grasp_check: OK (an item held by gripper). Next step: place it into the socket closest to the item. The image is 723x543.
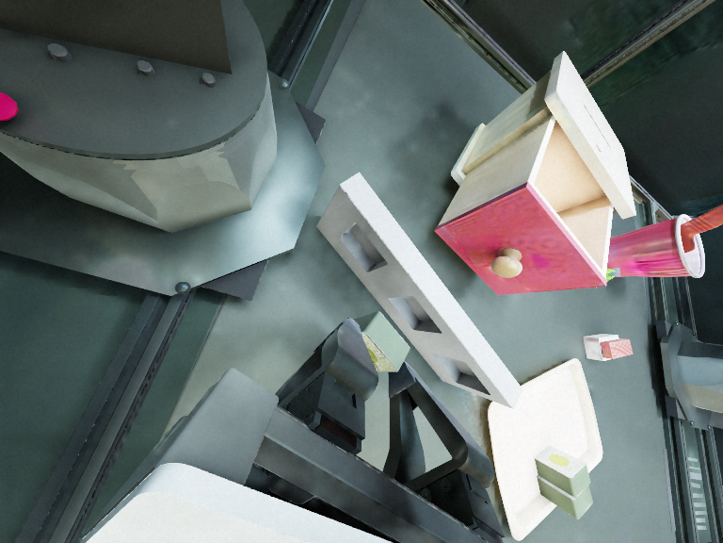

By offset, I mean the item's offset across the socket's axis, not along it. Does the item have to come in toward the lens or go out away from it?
out

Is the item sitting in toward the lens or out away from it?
in

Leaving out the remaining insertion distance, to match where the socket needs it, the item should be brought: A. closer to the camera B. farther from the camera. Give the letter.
B

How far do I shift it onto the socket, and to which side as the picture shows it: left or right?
10.8 mm to the right

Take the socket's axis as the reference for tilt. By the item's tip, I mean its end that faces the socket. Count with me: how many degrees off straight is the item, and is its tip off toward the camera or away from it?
14 degrees, away from the camera.

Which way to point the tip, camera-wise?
Toward the camera.

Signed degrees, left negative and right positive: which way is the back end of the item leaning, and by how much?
+7°

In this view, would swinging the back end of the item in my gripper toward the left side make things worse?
No

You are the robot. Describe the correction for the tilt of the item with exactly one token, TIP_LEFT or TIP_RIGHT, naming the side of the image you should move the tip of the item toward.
TIP_RIGHT
